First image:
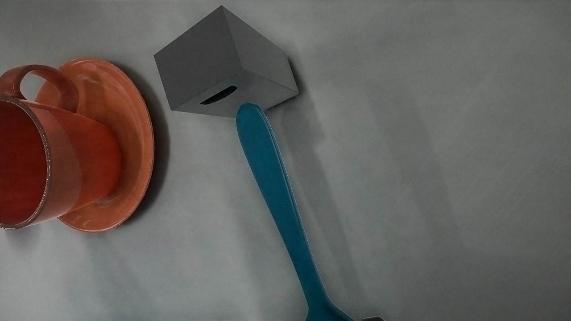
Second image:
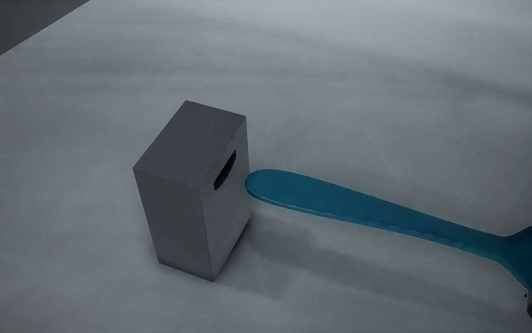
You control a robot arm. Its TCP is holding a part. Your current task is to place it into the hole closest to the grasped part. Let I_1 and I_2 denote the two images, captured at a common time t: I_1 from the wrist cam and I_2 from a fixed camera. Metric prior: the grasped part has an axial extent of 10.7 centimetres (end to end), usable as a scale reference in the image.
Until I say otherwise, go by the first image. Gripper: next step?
Swing the part's back end 3° to the left, pivoting on its leading end. Shift the part 7 mm to the left and 3 mm toward the viewer. Then push it straight in.
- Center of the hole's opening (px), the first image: [220, 96]
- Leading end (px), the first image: [244, 104]
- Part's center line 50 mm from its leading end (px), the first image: [298, 238]
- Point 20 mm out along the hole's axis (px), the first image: [238, 152]
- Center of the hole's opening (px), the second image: [225, 171]
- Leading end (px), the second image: [246, 180]
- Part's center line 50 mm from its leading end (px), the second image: [415, 229]
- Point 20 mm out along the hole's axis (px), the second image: [291, 191]
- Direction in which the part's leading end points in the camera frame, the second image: [-0.94, -0.27, 0.22]
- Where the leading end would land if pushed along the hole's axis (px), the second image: [233, 176]
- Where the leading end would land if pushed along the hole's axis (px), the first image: [241, 93]
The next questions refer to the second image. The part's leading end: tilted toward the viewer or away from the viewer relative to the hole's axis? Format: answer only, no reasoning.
Toward
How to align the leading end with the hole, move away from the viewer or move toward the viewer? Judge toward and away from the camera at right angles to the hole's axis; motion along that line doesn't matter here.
Toward
